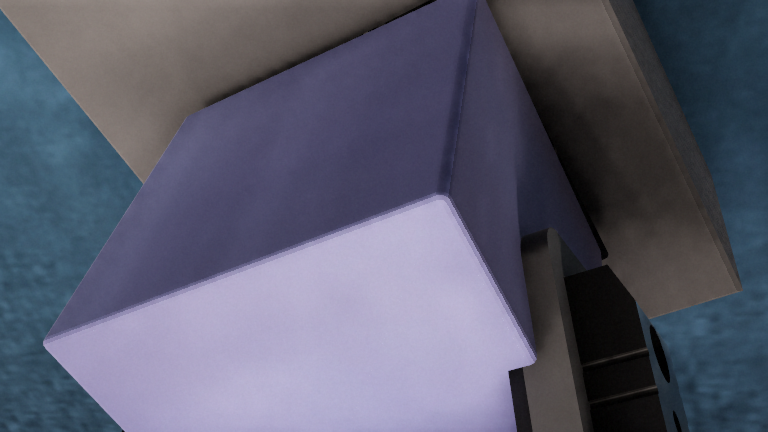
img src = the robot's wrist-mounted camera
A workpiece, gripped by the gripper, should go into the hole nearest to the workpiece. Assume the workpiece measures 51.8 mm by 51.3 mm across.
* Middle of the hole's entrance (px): (401, 194)
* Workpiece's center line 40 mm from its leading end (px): (362, 363)
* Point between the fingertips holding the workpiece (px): (369, 355)
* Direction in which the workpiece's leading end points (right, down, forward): [0.14, -0.58, 0.80]
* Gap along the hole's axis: 2.9 mm
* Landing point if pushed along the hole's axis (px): (403, 176)
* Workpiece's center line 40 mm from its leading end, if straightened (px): (359, 361)
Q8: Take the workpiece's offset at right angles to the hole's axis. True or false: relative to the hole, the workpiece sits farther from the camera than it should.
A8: False
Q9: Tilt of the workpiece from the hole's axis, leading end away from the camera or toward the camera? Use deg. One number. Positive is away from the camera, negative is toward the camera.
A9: -0.4
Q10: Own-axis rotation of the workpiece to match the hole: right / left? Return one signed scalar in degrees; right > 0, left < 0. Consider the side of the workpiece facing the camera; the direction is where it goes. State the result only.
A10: -2.0
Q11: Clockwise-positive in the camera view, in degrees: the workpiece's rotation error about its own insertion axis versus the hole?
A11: 2.0°
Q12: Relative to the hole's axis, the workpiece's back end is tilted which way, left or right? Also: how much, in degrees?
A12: Right, 0.5 degrees
